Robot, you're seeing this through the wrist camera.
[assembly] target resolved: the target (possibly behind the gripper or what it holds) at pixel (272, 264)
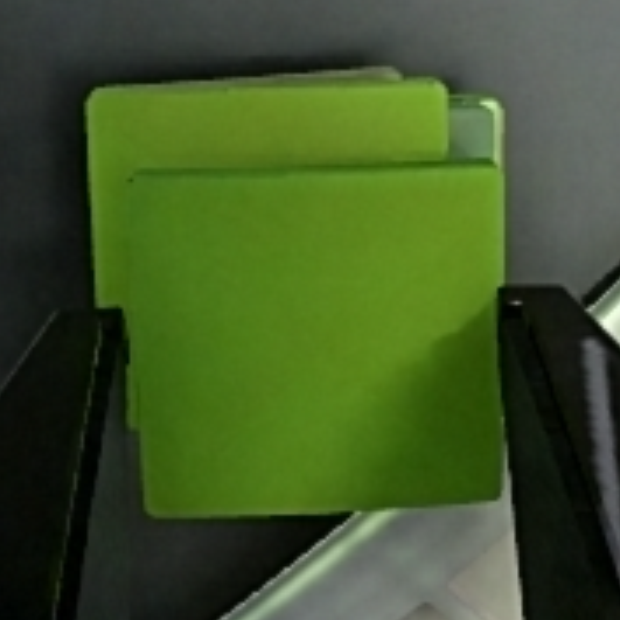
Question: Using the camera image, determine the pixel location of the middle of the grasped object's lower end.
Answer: x=318, y=337

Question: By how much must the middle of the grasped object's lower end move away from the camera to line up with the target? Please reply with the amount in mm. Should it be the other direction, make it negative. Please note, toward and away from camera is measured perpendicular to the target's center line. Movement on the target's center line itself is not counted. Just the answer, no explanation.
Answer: -5.7

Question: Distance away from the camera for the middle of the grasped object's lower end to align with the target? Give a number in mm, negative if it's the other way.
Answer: -5.7

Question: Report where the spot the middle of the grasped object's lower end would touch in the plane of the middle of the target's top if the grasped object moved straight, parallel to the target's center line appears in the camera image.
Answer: x=317, y=330

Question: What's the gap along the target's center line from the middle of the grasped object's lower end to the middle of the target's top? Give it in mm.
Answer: 1.7 mm

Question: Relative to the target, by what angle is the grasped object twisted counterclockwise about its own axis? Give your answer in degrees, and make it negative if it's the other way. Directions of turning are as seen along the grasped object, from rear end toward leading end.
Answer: 0

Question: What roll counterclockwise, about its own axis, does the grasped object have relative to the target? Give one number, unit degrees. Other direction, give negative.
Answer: 0

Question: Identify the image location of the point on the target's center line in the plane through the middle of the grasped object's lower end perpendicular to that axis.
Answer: x=272, y=270

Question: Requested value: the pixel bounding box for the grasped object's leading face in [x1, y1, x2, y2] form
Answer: [129, 156, 496, 499]

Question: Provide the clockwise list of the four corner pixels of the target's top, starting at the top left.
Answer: x=83, y=90, x=448, y=79, x=453, y=418, x=104, y=431
